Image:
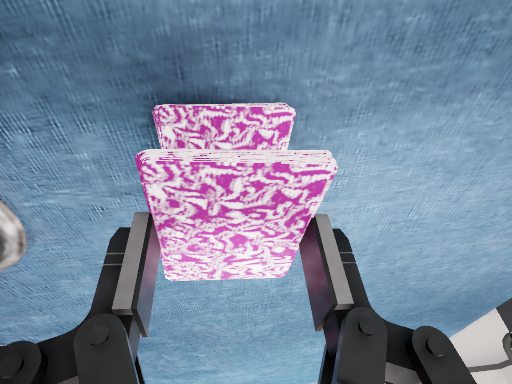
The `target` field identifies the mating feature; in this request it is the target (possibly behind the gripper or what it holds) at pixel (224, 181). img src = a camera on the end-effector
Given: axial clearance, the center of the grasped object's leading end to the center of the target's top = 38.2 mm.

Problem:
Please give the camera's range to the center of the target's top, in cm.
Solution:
16.7 cm
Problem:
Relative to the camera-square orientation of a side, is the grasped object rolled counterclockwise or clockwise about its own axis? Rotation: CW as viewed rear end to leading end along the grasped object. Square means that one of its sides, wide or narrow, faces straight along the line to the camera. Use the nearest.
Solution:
clockwise
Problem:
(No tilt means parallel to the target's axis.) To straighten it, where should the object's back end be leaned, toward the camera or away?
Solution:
It should be leaned toward the camera.
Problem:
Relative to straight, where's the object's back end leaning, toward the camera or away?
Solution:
It's leaning away from the camera.
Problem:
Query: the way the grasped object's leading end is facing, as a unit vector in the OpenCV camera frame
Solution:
[-0.08, -0.80, 0.59]
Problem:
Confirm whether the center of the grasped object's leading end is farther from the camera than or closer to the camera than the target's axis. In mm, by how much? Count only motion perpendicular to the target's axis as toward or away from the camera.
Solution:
16.4 mm closer
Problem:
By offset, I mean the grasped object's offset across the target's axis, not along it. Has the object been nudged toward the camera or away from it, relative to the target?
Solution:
Toward it
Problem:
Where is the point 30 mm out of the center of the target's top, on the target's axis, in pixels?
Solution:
(227, 231)
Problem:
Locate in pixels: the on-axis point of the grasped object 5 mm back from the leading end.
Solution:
(233, 236)
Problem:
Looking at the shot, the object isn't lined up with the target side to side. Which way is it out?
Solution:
Right
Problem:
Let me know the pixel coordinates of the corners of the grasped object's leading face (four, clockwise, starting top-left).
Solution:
(135, 146), (336, 148), (285, 267), (170, 271)
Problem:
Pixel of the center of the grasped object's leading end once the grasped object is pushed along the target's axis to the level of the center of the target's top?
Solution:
(228, 158)
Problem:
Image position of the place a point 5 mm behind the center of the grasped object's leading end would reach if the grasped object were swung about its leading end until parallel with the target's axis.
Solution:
(234, 235)
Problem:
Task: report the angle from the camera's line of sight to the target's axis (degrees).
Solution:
48
